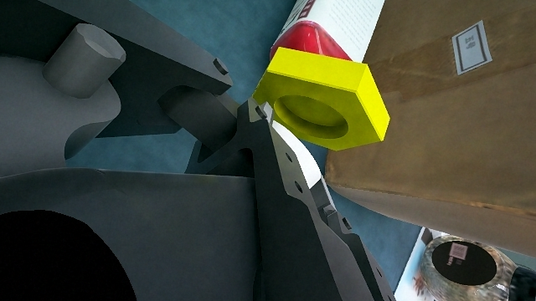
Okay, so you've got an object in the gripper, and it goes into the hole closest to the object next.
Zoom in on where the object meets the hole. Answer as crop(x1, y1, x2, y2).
crop(190, 50, 370, 230)
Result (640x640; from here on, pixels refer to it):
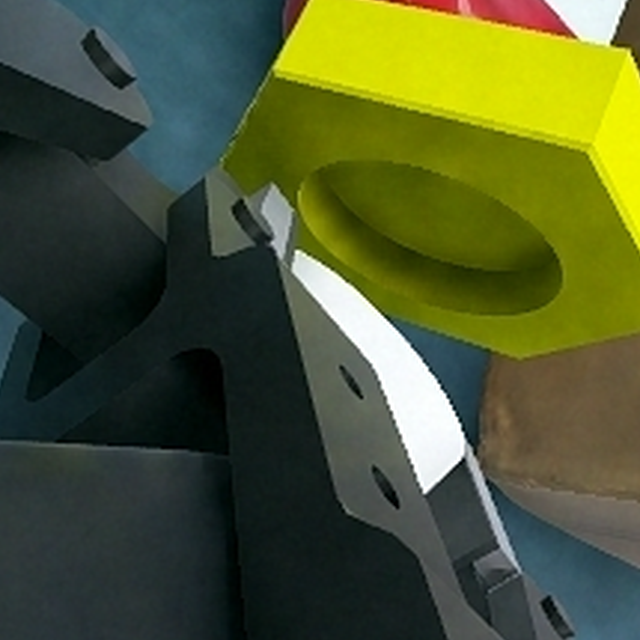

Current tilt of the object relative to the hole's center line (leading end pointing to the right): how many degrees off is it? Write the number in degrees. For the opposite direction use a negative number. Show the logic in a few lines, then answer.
Leading end at (357, 356)
10 mm back along its center line: (307, 402)
If it were straight, that would be at (330, 418)
The difference has a component of 27.6 px to the left
At about 7.0 px/mm, that's 27.6 / 7.0 = 3.9 mm
Its back end leans asin(3.9 / 10) = 23° that way, so its leading end points to the right
So: 23
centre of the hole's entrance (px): (423, 247)
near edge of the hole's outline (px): (454, 178)
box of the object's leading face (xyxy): [262, 244, 465, 462]
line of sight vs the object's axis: 74°
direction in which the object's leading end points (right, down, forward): [0.73, -0.65, 0.20]
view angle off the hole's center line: 64°
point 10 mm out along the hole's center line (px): (399, 303)
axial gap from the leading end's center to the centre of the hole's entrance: 20.6 mm
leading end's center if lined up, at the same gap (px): (372, 365)
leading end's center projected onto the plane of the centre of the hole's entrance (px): (408, 238)
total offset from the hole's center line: 2.7 mm
